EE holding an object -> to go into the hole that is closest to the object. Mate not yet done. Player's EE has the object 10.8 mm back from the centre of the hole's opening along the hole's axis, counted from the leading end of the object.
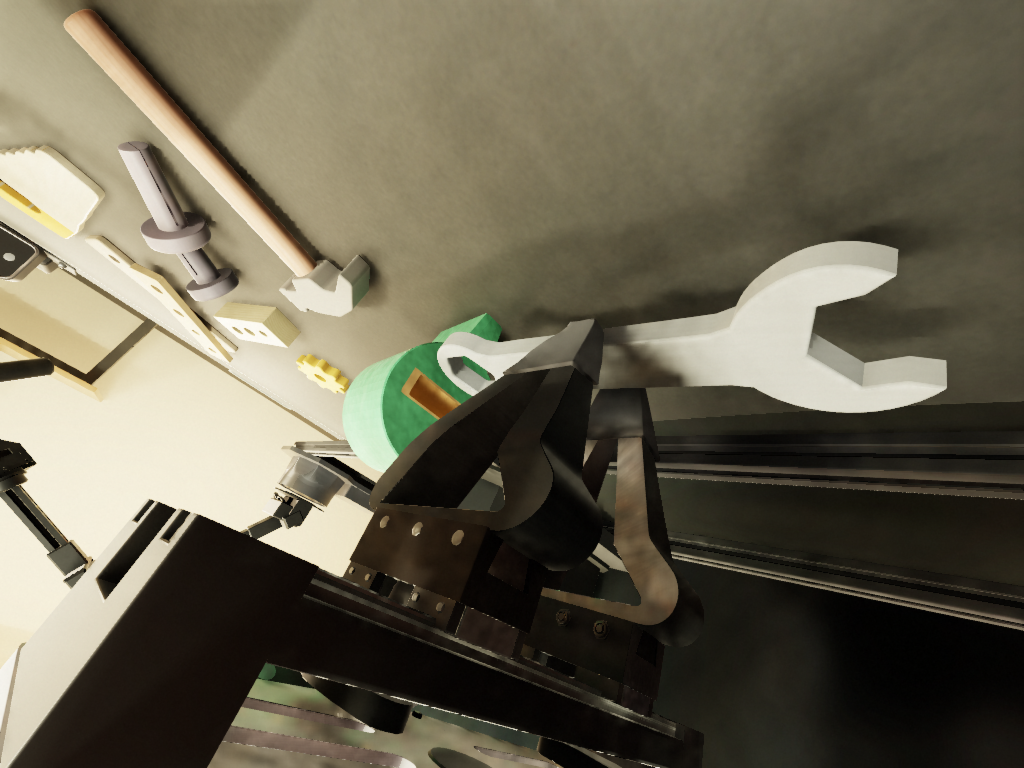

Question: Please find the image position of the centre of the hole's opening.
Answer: (445, 408)

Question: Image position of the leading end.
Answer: (453, 371)

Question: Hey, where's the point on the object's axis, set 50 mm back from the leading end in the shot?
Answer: (527, 365)

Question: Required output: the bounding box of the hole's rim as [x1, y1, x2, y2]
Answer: [408, 374, 479, 440]

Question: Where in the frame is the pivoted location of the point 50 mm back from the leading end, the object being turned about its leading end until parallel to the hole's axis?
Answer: (523, 352)

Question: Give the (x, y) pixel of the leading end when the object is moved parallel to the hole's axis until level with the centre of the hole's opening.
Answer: (441, 374)

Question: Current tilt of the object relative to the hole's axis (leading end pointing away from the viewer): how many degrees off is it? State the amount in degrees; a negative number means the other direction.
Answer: -1

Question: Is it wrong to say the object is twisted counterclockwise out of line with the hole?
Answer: Yes

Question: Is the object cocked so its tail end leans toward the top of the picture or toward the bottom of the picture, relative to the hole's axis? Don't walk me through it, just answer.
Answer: Down

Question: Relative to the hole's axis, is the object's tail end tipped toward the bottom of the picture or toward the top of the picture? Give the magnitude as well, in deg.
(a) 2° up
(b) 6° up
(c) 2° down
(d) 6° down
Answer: d

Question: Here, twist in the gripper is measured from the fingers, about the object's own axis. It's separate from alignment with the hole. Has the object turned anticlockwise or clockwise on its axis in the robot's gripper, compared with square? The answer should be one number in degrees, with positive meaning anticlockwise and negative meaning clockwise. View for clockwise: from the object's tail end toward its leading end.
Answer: -5

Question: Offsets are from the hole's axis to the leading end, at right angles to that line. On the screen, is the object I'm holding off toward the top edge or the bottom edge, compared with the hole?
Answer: top
